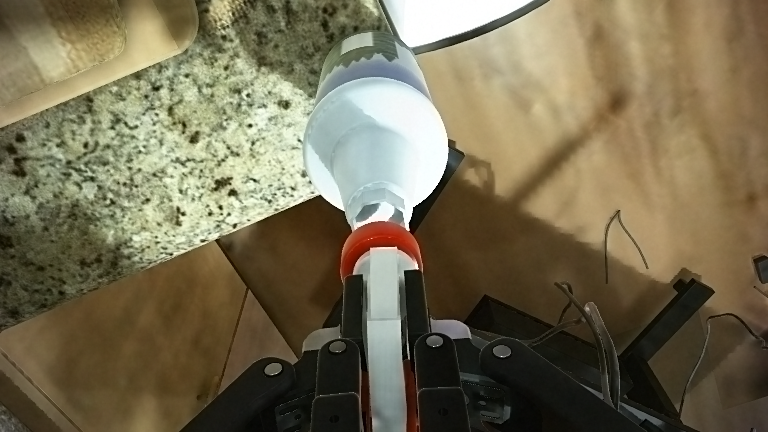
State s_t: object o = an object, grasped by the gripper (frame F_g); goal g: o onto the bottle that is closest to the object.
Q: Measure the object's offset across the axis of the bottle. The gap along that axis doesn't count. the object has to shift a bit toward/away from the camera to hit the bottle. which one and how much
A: toward, 2.2 mm

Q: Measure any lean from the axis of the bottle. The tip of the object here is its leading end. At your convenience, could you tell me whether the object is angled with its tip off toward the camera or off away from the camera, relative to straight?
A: Away

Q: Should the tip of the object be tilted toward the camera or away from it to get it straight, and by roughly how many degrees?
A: Toward the camera, 8°
